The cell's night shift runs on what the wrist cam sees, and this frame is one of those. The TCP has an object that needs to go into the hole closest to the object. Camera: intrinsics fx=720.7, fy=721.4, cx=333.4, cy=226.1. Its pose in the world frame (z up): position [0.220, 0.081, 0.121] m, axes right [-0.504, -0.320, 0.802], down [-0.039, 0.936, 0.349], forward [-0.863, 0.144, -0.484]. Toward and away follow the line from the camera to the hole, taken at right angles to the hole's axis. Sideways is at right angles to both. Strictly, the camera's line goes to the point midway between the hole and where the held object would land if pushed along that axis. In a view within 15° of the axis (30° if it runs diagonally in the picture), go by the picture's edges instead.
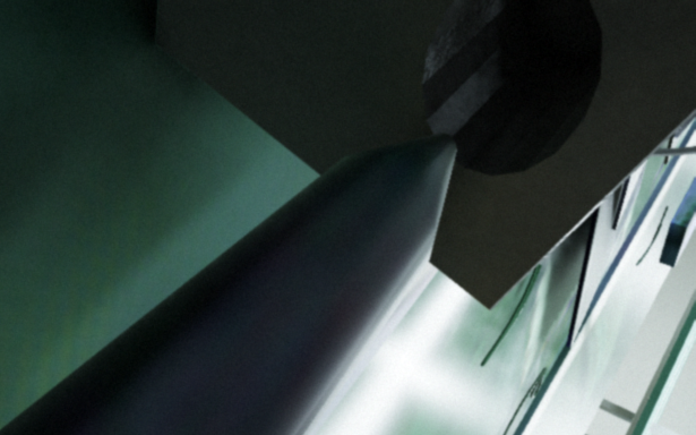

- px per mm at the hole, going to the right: 6.7
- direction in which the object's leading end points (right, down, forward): [0.59, -0.61, 0.53]
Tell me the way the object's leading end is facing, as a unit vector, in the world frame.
[-0.73, -0.68, 0.00]
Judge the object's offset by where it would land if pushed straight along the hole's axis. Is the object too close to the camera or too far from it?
Too far
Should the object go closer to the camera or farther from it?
Closer
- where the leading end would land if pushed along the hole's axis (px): (457, 133)
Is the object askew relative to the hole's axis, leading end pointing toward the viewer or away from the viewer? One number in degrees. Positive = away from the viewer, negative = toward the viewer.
-1
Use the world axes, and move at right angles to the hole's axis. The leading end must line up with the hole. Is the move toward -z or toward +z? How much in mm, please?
7 mm +z
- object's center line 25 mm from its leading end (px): (352, 247)
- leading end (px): (441, 150)
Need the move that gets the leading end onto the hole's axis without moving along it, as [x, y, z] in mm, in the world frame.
[8.0, -8.9, 7.3]
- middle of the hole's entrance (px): (502, 82)
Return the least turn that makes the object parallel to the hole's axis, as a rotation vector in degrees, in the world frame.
[0, 0, -1]
